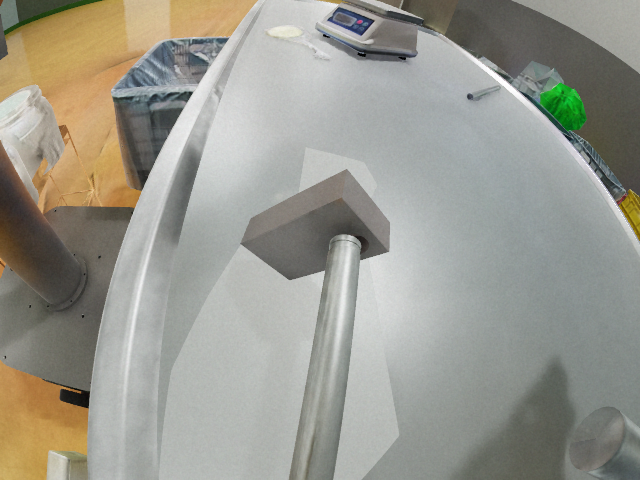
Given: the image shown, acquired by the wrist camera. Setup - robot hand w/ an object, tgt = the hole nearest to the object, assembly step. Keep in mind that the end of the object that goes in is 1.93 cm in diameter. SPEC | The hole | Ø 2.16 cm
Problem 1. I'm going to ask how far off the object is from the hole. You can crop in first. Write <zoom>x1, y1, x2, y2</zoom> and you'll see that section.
<zoom>260, 180, 430, 350</zoom>
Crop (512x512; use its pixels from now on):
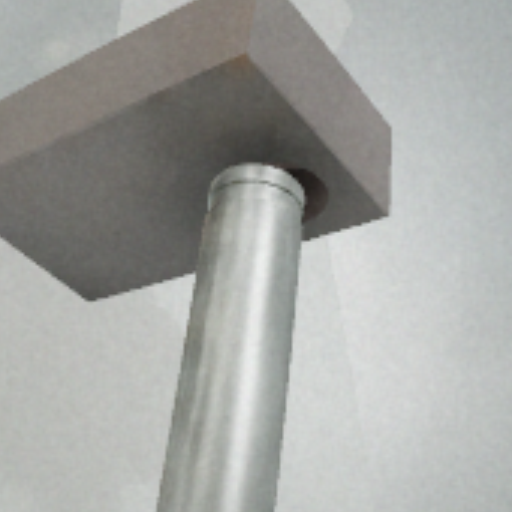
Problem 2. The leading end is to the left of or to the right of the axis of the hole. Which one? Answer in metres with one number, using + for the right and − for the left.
-0.0045
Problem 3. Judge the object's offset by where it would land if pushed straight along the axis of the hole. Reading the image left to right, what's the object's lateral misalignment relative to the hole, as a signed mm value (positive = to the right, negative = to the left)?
-4.5 mm
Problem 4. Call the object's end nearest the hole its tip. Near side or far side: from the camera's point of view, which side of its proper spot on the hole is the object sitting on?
Near side
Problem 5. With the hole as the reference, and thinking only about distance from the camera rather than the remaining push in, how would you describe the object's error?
Closer to the camera than the target
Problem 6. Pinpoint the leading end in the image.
(257, 191)
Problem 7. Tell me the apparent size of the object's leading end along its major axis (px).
95 px
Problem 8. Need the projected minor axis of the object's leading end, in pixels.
58 px
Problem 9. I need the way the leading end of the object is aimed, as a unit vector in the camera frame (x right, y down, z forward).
[0.15, -0.78, 0.61]
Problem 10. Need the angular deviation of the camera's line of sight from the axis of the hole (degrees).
52°
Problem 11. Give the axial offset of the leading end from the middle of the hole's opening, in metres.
0.0074 m
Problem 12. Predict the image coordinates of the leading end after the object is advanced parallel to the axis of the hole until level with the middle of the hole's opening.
(261, 163)
